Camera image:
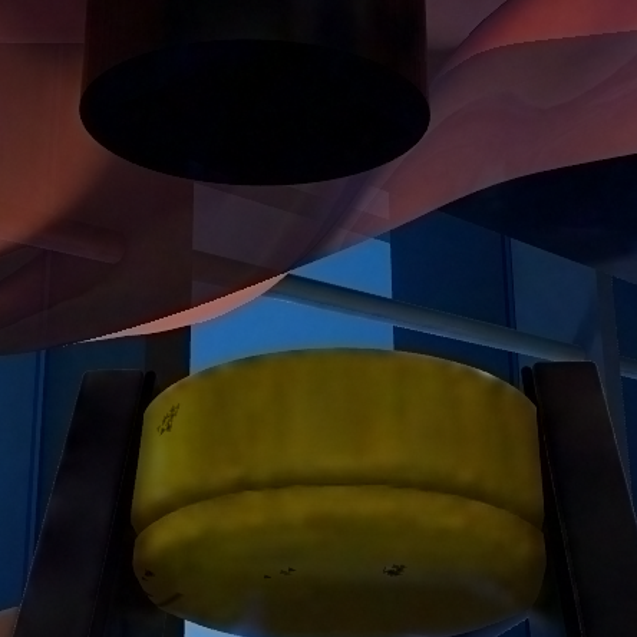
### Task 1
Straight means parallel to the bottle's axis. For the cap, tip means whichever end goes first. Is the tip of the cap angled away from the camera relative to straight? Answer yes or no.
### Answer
yes
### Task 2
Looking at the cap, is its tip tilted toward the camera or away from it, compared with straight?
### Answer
away
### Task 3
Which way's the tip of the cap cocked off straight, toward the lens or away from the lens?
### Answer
Away
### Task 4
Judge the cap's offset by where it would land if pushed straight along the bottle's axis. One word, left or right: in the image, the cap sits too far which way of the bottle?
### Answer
right
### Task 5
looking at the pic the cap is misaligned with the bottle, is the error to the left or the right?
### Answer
to the right
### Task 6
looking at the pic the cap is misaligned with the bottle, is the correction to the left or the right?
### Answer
to the left
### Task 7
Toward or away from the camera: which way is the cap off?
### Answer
Away from the camera
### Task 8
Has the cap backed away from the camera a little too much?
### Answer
Yes
